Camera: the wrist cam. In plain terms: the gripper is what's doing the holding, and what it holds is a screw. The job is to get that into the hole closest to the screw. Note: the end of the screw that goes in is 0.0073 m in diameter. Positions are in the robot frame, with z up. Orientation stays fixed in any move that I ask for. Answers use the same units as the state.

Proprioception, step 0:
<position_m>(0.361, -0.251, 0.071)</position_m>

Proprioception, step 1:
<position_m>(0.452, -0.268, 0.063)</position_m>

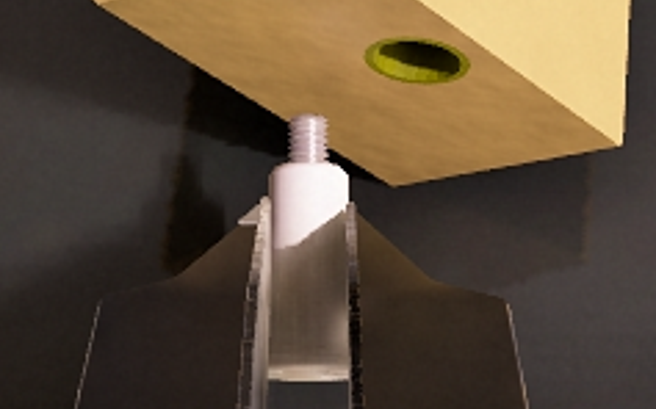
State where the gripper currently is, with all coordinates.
(0.452, -0.268, 0.063)

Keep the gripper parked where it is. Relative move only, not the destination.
(0.000, 0.000, 0.000)

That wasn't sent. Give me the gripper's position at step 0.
(0.361, -0.251, 0.071)
